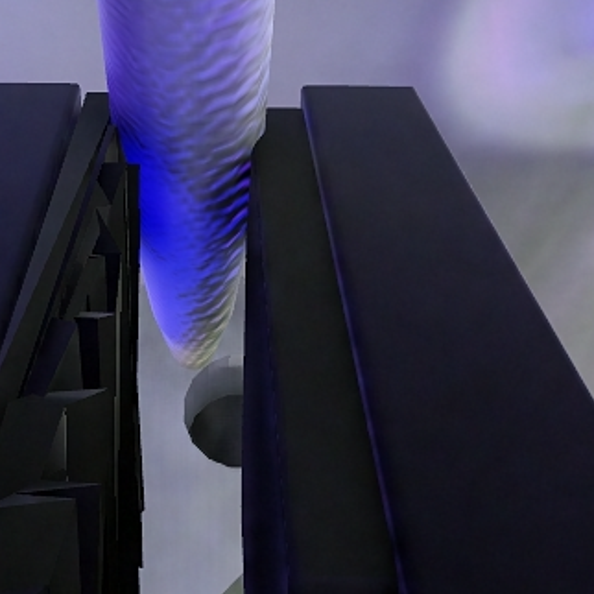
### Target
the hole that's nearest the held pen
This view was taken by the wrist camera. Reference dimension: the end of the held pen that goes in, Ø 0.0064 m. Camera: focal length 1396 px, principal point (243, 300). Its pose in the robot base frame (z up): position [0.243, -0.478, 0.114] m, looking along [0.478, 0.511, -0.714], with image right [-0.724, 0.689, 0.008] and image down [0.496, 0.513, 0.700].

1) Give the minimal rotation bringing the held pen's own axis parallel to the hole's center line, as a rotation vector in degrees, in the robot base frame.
[-5, 5, 0]
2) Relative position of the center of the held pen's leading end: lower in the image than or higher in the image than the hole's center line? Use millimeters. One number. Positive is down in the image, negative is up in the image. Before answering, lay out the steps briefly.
Leading end at (193, 352), hole at (241, 410)
Gap along the axis ≈ 3.8 mm
Pushed straight in, it lands at (194, 363)
Its miss has a component of 46.6 px up in the image
Scale that way ≈ 12.5 px/mm
Offset = 46.6 / 12.5 = 3.7 mm
Final answer: -3.7
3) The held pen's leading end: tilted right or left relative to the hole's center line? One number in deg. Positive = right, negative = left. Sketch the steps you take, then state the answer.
Leading end at (193, 352)
30 mm back along its center line: (191, 162)
If it were straight, that would be at (187, 227)
The difference has a component of 3.3 px right
At about 17.9 px/mm, that's 3.3 / 17.9 = 0.2 mm
Its tail end leans asin(0.2 / 30) = 0° that way
Final answer: 0
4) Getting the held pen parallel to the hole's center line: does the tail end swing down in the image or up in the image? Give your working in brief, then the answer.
Leading end at (193, 352)
30 mm back along its center line: (191, 162)
If it were straight, that would be at (187, 227)
The difference has a component of 66.7 px up in the image
At about 16.87 px/mm, that's 66.7 / 16.87 = 4.0 mm
Its tail end leans asin(4.0 / 30) = 8° that way, so its leading end points down in the image
Final answer: down
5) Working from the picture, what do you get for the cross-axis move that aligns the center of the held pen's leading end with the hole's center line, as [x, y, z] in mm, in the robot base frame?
[-1.3, 3.9, 3.2]
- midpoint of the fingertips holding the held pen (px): (190, 318)
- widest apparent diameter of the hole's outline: 117 px
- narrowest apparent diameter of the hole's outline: 112 px
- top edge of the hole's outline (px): (241, 353)
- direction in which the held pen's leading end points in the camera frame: [-0.03, 0.39, 0.92]
